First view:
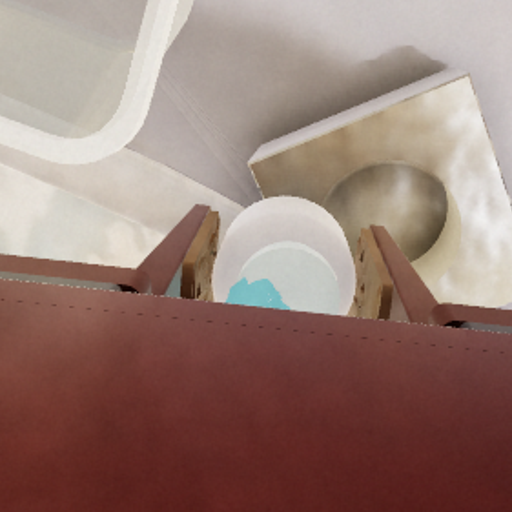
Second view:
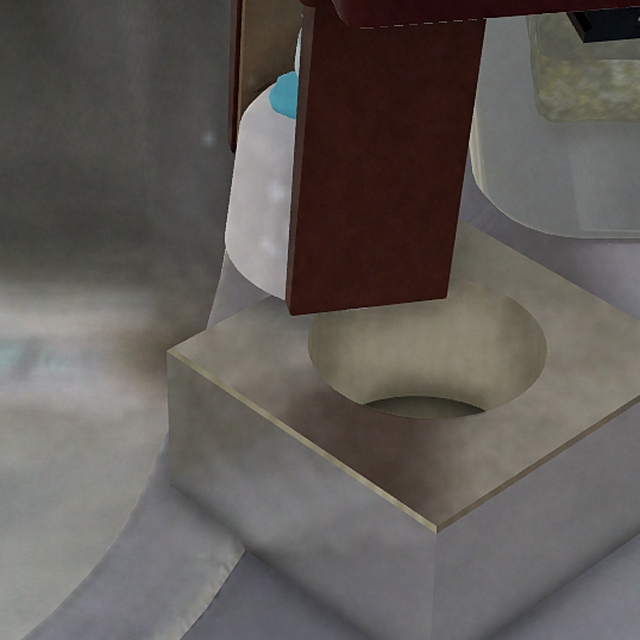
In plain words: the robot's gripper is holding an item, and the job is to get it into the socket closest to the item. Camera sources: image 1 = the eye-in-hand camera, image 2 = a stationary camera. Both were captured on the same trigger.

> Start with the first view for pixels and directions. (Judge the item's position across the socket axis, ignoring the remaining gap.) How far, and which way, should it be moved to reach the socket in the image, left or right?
24.6 mm right
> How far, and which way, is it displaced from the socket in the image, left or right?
24.6 mm left
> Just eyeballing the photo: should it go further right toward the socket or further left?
It should go further right.
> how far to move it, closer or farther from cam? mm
closer, 7.2 mm
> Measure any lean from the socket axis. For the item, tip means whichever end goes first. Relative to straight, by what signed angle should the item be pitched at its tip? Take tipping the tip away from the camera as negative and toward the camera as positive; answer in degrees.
+5°
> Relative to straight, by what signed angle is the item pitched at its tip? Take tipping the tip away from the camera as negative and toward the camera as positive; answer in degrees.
-5°
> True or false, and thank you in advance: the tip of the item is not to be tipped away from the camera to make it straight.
True
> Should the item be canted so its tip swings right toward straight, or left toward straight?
Right
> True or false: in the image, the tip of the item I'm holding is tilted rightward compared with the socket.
False
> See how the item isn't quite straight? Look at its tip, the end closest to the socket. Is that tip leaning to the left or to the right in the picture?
Left
